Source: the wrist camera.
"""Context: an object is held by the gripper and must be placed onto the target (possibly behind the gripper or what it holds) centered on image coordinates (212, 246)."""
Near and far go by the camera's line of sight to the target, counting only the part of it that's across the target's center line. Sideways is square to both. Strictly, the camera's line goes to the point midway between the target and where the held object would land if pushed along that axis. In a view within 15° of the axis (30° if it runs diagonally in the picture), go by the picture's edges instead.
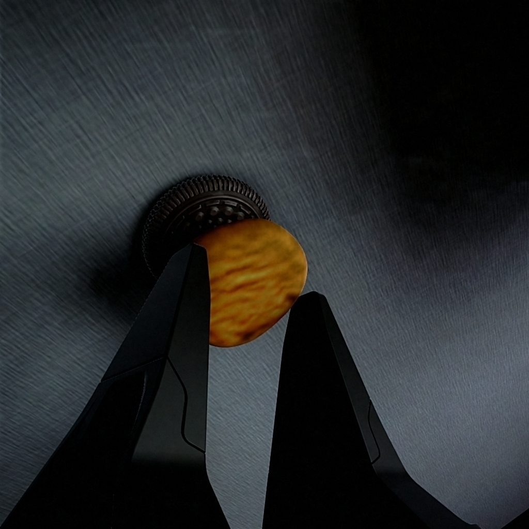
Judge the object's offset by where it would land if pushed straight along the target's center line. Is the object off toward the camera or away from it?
away
